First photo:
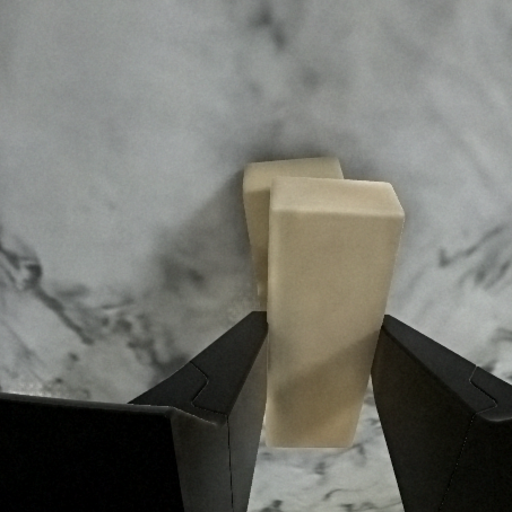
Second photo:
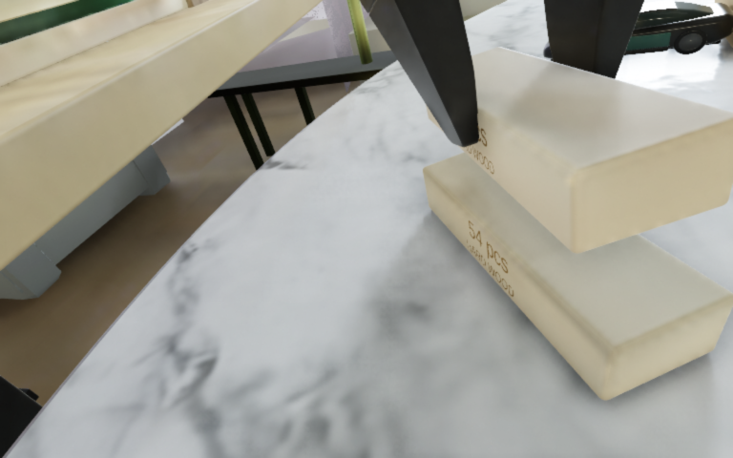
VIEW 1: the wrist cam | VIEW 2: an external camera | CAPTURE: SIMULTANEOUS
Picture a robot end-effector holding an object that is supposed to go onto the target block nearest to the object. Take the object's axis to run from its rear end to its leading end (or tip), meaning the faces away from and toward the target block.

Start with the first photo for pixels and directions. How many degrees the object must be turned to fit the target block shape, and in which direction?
7° counterclockwise
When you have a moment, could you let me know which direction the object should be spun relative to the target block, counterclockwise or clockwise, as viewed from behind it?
Counterclockwise
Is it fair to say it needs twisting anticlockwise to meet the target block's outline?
Yes
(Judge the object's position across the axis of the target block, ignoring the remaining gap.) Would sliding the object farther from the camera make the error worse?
No
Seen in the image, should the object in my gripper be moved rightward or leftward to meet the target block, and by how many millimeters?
Leftward, 3.5 mm
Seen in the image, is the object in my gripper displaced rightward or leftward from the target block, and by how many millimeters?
Rightward, 3.5 mm
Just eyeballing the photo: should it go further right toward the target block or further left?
It should go further left.
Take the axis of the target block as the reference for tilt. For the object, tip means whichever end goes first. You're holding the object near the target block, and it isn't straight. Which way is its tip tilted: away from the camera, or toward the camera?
away
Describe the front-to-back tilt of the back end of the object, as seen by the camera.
Leaning toward the camera
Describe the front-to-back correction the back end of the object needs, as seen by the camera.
Leaning away from the camera
